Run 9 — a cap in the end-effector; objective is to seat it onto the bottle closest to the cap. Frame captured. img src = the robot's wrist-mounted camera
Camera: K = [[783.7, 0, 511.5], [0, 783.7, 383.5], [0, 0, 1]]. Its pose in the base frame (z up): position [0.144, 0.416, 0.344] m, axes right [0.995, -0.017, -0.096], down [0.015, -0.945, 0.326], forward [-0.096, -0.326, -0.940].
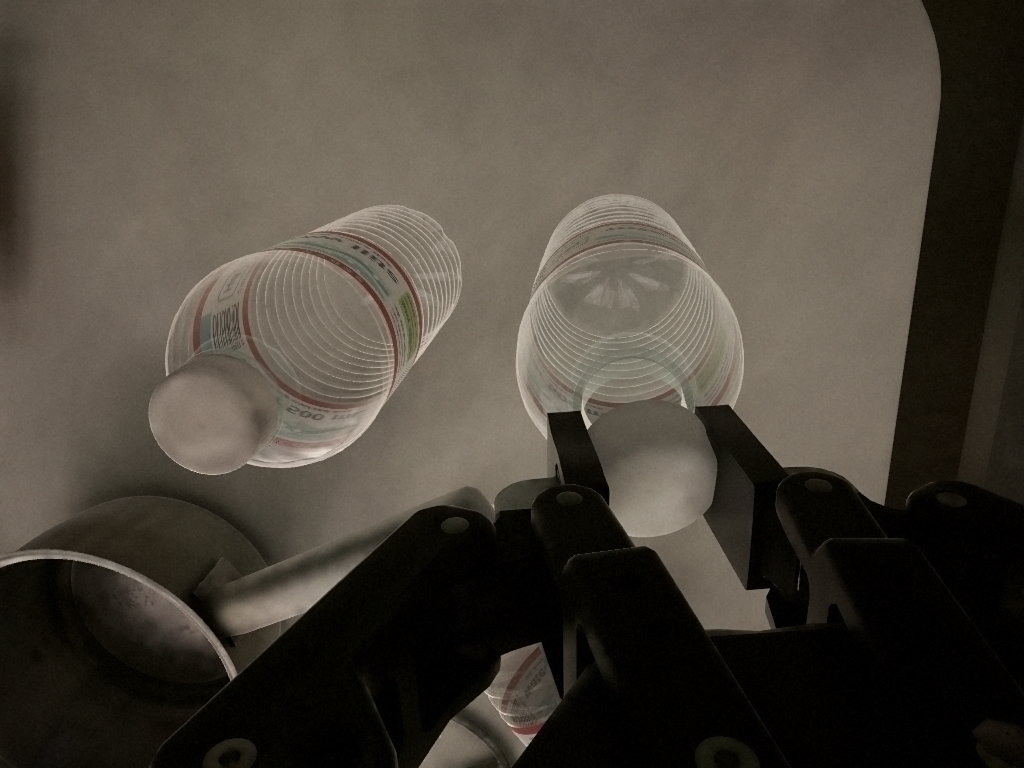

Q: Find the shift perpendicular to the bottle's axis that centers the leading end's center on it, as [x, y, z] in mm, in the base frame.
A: [-1.0, 1.9, 0.0]
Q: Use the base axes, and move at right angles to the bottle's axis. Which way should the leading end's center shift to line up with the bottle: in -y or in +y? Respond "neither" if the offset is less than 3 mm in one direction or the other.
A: neither
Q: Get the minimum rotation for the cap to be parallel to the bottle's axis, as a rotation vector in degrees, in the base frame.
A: [-14, -8, 0]
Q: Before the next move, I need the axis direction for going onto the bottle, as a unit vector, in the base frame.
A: [0.00, 0.00, -1.00]
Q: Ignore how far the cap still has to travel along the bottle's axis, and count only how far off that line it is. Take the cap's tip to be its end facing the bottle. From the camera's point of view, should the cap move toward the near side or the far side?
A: Toward the near side.
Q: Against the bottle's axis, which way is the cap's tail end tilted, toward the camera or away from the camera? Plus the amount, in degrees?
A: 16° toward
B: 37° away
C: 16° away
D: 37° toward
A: C
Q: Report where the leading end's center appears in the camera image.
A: (642, 454)
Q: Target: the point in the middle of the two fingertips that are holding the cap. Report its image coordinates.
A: (635, 448)
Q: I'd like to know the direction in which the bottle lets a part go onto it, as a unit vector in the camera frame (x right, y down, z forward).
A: [0.10, -0.33, 0.94]
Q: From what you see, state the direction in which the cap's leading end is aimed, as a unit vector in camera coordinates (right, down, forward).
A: [-0.06, -0.55, 0.83]
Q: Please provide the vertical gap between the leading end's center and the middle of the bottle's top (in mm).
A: 22.6 mm
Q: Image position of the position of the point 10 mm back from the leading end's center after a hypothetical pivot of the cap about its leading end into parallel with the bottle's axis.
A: (645, 475)
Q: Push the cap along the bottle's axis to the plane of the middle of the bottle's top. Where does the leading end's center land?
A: (636, 414)
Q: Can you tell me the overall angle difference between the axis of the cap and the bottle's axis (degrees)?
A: 17°
